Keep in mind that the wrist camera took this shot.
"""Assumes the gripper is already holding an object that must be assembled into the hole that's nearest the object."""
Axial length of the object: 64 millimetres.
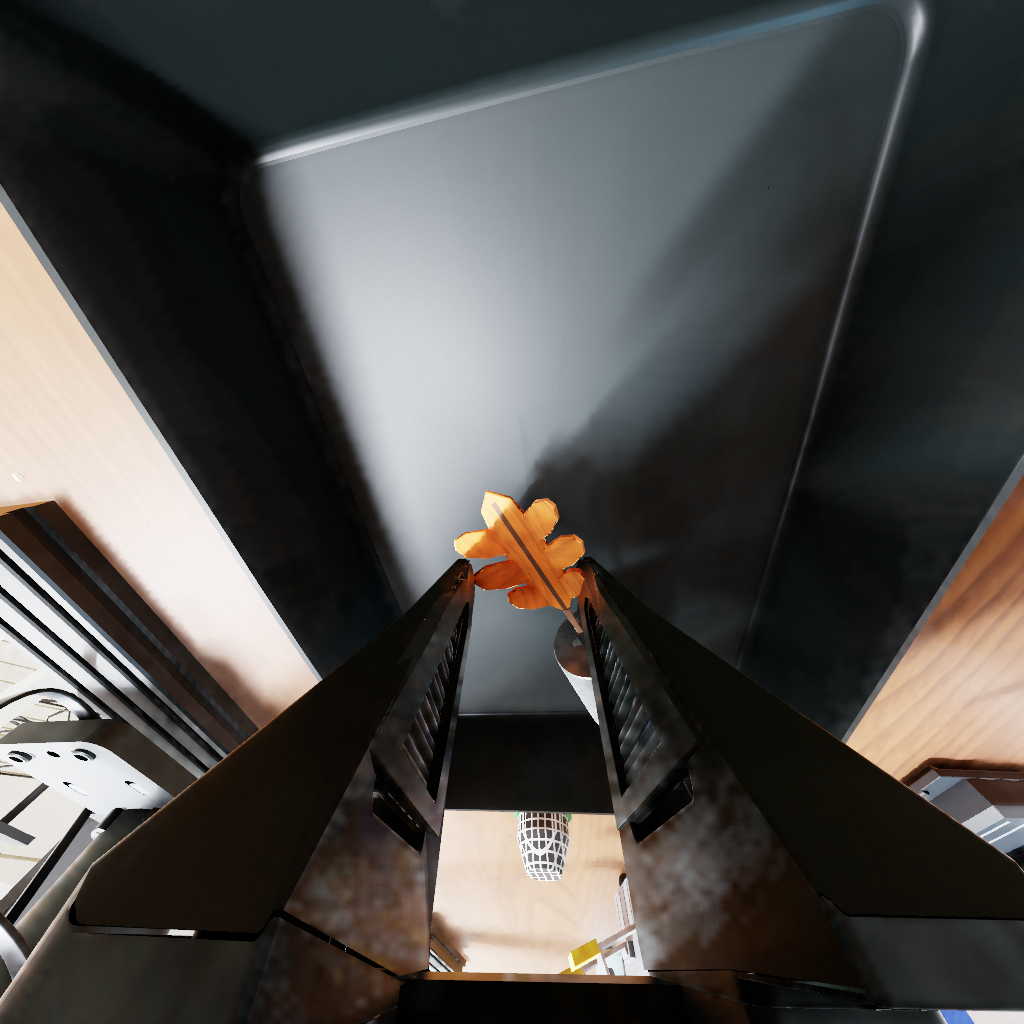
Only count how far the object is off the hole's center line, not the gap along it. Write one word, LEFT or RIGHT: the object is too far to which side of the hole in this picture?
LEFT
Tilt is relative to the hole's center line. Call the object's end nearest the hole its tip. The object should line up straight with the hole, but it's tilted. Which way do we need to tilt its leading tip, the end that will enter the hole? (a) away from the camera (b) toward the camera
b
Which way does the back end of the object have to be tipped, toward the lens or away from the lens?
Away from the lens
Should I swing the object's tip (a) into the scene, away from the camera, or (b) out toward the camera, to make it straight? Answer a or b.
b
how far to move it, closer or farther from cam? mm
closer, 4 mm
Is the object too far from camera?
Yes
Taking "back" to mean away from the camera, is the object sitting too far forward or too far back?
too far back
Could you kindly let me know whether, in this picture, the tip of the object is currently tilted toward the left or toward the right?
The tip is tilted toward the right.
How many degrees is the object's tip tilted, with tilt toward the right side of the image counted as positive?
4°
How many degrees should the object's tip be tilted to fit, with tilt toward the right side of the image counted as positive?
-4°
